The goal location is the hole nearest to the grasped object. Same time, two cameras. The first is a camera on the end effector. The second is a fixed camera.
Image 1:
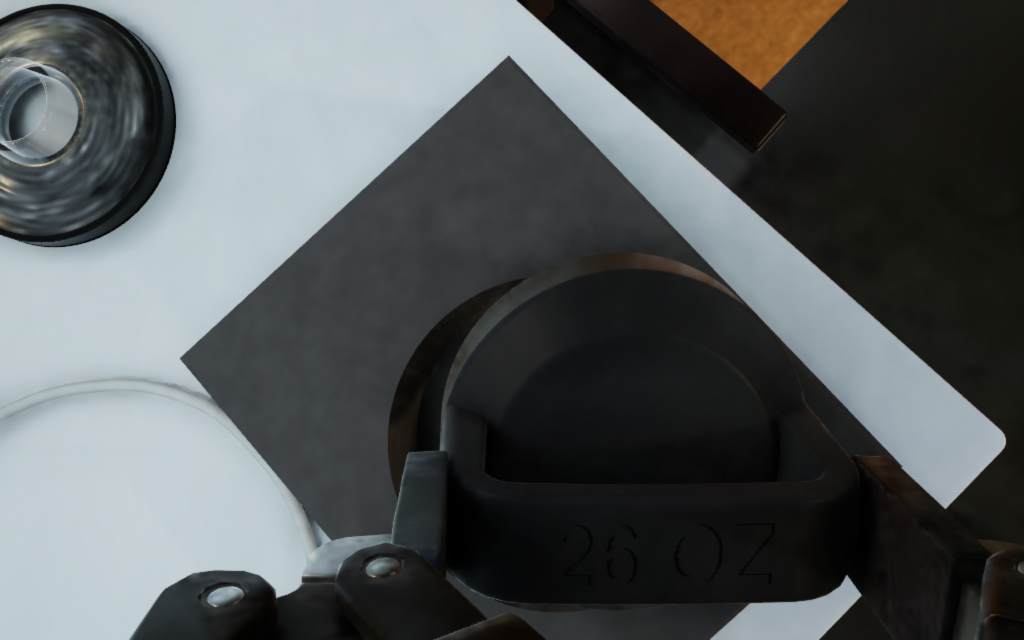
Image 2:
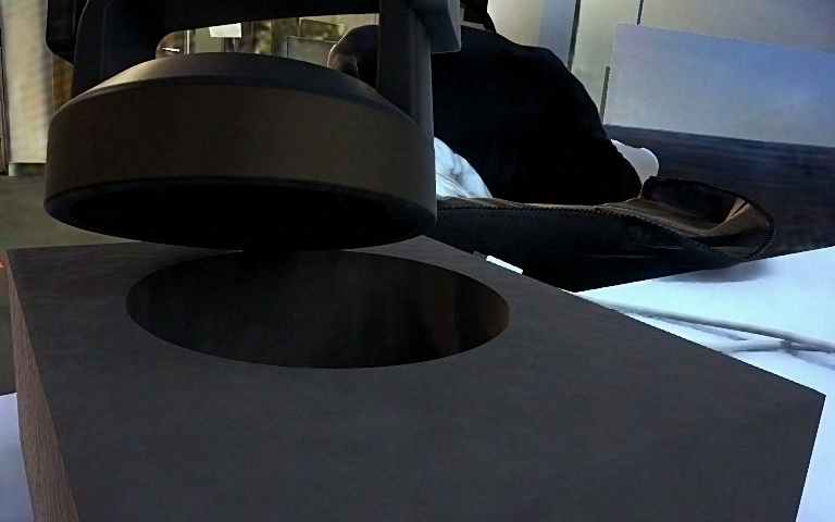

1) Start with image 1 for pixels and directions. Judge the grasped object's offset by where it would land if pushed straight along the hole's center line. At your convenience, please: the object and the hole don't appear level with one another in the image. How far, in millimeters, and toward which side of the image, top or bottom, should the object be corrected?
Toward the bottom, 5.3 mm

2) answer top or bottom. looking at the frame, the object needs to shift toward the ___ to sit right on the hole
bottom

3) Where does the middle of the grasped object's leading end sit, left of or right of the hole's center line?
Right

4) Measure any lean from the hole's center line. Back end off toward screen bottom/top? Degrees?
Toward screen bottom, 20.9°

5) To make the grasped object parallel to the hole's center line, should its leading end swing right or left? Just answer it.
Right

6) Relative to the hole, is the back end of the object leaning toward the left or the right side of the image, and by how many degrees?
Toward the right side, 7.8 degrees

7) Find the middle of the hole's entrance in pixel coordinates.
(551, 441)

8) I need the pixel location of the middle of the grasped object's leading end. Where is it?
(614, 420)

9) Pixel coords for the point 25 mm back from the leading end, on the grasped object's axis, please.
(633, 470)

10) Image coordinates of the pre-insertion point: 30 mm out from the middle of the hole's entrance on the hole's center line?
(543, 448)

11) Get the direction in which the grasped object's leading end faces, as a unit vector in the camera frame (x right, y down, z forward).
[-0.04, -0.28, 0.96]

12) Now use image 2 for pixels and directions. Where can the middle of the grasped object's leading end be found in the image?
(252, 225)

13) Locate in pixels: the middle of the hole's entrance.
(325, 293)

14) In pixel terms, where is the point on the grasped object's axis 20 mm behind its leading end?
(254, 131)

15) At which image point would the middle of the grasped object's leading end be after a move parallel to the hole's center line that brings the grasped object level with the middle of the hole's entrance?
(251, 292)

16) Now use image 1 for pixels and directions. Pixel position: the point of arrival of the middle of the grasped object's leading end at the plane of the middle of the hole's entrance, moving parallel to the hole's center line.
(613, 419)
